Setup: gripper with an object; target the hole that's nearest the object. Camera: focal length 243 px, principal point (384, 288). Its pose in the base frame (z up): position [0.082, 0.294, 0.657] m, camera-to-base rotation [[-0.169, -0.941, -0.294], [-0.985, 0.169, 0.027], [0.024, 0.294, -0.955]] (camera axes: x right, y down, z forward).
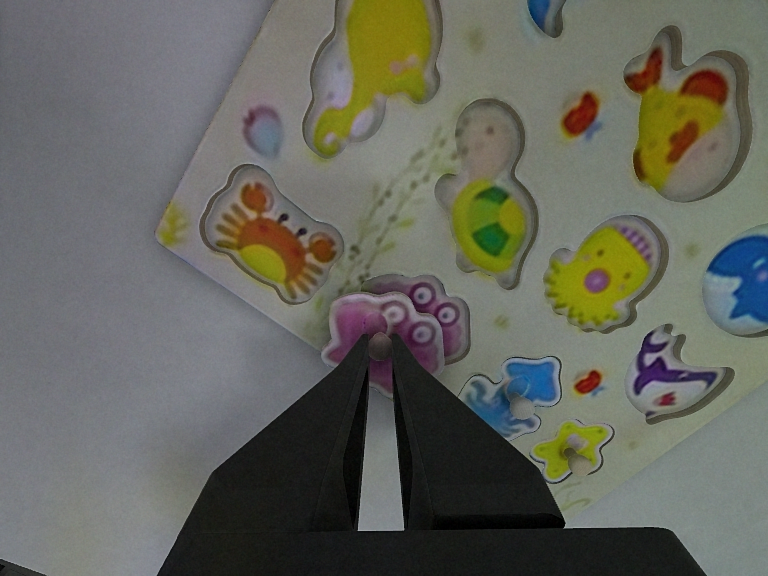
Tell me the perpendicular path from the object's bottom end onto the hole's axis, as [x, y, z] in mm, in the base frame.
[4.3, -16.0, 0.0]

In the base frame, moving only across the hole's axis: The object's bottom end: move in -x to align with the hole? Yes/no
No

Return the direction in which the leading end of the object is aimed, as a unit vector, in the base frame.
[0.00, 0.00, -1.00]

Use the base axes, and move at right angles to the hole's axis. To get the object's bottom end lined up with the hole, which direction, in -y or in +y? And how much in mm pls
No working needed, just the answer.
-y, 16.0 mm

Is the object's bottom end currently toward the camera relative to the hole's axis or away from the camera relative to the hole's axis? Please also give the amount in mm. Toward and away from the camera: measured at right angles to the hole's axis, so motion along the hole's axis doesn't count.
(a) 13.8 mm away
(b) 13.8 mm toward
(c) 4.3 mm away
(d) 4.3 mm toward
c

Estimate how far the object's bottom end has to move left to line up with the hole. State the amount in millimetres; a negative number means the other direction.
-16.0

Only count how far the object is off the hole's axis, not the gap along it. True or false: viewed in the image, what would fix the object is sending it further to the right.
True

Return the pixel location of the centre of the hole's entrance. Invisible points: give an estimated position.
(413, 325)

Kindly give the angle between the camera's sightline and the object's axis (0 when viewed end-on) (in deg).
29 deg

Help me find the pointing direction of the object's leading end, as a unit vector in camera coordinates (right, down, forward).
[-0.03, -0.29, 0.96]

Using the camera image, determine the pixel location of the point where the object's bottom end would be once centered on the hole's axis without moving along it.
(414, 328)

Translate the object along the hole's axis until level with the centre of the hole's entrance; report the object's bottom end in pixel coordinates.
(384, 338)

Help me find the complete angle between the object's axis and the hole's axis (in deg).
0 deg
